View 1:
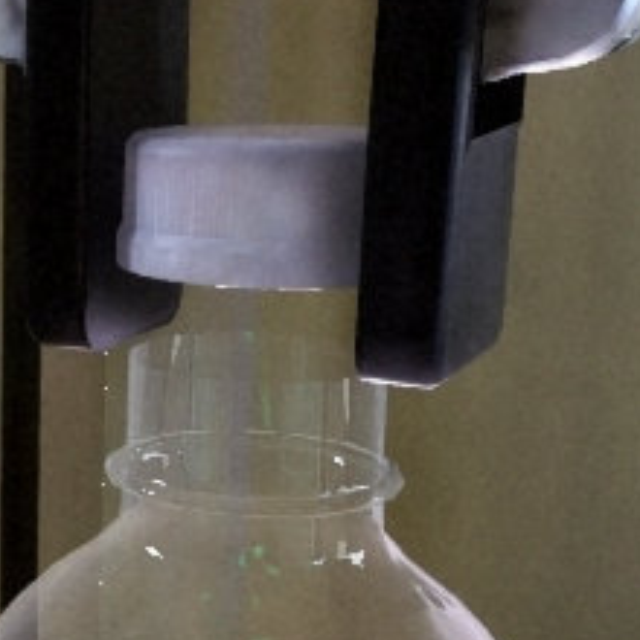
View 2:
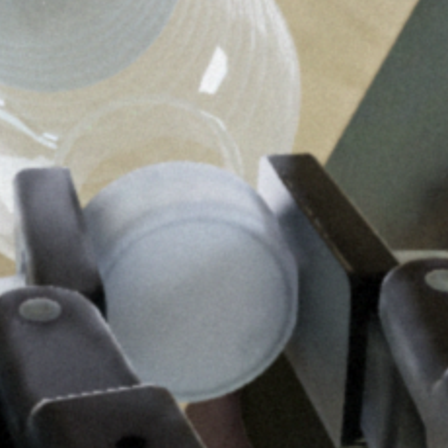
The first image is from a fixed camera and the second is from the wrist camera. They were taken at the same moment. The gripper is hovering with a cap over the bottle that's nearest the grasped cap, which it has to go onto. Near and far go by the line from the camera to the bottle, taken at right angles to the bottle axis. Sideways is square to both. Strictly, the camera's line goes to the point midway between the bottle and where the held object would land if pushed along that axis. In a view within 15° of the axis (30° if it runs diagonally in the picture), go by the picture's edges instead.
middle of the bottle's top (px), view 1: [252, 458]
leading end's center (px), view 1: [270, 265]
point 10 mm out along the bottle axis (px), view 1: [257, 353]
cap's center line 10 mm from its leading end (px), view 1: [275, 156]
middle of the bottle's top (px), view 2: [147, 191]
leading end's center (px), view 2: [172, 264]
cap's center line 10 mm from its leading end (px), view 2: [187, 301]
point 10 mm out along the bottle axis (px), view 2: [160, 221]
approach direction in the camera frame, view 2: [-0.10, -0.37, 0.92]
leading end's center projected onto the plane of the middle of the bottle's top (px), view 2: [147, 206]
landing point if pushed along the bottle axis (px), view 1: [261, 452]
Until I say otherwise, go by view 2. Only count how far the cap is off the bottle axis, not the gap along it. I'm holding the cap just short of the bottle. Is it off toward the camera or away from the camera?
It's off away from the camera.
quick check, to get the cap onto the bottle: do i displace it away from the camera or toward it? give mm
toward the camera, 2.2 mm
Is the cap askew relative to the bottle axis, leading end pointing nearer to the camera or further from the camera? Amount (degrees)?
0 degrees
